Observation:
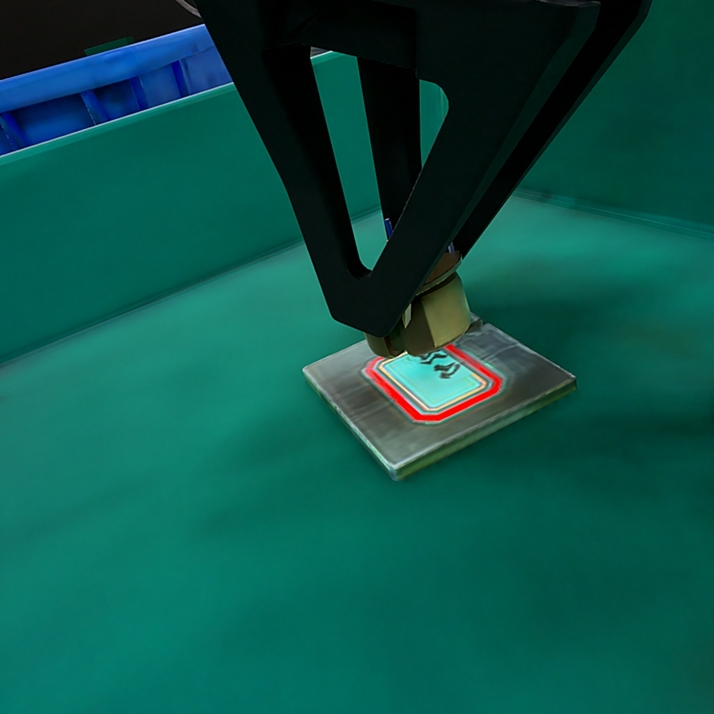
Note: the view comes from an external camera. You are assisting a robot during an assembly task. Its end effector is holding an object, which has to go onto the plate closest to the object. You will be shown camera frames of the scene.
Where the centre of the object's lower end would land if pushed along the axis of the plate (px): [428, 367]
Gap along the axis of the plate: 8.1 mm

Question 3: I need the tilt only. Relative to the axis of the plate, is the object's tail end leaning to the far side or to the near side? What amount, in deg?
Far side, 10°

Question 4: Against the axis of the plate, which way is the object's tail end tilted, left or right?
Left

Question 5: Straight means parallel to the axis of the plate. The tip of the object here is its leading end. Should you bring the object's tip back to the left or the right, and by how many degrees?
The left, 4°
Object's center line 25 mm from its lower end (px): [393, 246]
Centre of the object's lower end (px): [422, 340]
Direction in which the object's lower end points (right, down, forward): [0.31, 0.90, 0.31]
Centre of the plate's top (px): [427, 369]
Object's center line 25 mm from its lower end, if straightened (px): [401, 249]
